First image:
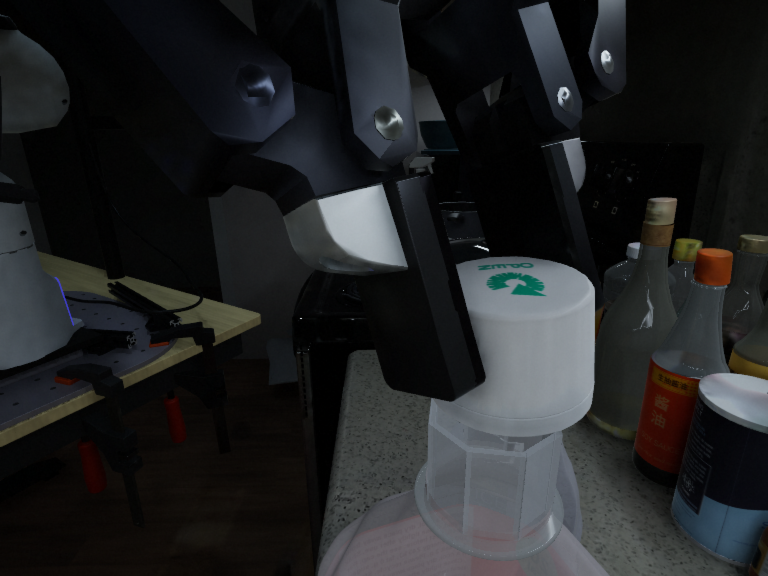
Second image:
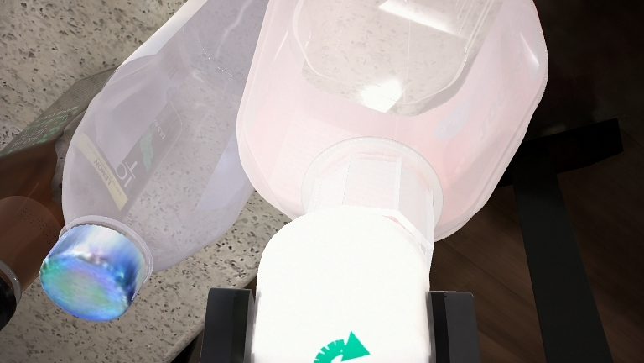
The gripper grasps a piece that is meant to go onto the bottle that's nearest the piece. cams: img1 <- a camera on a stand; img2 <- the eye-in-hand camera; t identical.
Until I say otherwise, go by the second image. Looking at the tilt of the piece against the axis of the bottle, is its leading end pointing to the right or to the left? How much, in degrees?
Left, 6 deg

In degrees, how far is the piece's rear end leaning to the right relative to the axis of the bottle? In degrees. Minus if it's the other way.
6
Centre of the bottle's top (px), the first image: [492, 413]
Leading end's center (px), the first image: [506, 383]
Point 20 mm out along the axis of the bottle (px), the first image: [498, 325]
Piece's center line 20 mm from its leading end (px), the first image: [507, 297]
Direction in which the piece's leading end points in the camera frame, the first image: [0.10, 0.92, 0.39]
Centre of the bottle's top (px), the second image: [365, 260]
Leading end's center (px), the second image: [342, 276]
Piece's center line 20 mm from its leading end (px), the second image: [342, 355]
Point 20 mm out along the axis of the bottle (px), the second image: [356, 333]
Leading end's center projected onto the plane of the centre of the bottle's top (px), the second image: [345, 258]
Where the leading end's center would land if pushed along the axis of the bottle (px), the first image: [504, 406]

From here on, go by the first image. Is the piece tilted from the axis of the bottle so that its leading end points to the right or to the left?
Right

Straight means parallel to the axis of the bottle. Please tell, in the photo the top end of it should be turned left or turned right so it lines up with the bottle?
right
